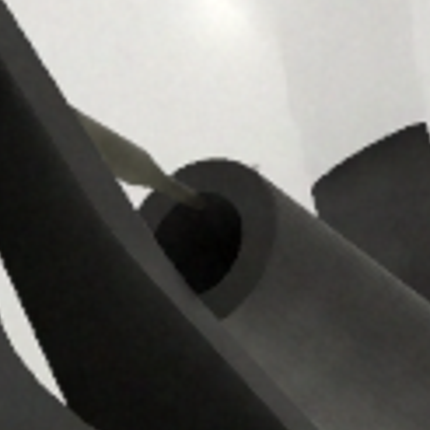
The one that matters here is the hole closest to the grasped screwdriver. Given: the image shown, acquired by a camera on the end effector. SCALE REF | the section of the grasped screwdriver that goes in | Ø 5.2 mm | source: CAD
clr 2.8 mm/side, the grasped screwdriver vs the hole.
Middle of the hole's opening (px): [195, 244]
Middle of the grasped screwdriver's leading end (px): [204, 206]
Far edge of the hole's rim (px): [161, 220]
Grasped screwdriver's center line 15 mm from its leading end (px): [115, 155]
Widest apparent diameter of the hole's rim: 113 px
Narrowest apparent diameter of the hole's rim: 84 px
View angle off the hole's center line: 41.9°
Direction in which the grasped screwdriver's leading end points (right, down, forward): [0.59, 0.42, 0.69]
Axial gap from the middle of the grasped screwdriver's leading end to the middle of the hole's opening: 1.8 mm
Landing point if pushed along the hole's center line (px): [214, 214]
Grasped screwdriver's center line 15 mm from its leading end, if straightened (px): [112, 141]
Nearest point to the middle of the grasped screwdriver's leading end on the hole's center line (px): [184, 237]

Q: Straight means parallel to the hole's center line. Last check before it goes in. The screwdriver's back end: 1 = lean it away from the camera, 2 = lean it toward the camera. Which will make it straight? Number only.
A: 1

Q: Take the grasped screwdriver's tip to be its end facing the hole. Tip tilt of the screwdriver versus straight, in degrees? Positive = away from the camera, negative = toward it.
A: +4.9°

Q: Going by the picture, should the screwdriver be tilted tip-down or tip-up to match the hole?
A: tip-down

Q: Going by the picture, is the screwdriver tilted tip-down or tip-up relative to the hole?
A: tip-up
